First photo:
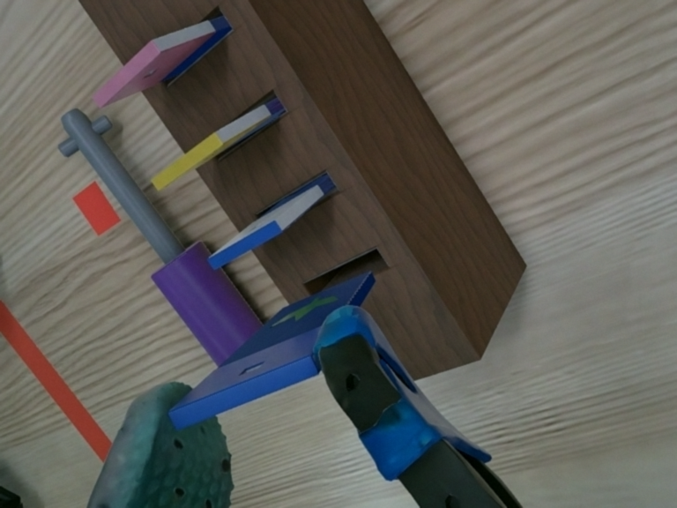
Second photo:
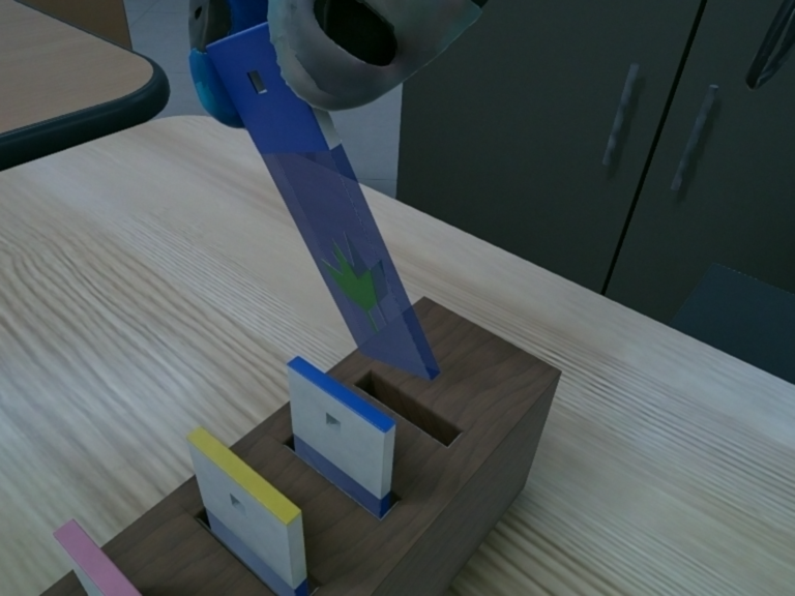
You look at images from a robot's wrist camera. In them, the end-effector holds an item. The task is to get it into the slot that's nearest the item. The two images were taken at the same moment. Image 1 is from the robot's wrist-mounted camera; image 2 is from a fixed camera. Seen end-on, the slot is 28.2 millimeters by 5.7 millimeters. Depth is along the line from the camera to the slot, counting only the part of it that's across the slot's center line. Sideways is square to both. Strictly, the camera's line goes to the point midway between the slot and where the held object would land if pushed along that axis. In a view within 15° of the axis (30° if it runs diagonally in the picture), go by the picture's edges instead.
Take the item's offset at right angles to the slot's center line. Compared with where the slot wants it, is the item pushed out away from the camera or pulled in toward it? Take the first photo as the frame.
Pulled in

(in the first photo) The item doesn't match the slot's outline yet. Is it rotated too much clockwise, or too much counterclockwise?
It's rotated too much clockwise.

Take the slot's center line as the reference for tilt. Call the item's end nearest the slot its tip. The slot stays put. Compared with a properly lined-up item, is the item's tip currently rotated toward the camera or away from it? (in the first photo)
The tip is rotated 26° away from the camera.

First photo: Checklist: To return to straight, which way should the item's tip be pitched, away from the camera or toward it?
The tip should be pitched 26° toward the camera.

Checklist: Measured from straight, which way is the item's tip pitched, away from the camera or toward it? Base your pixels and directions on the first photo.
The tip is pitched 26° away from the camera.
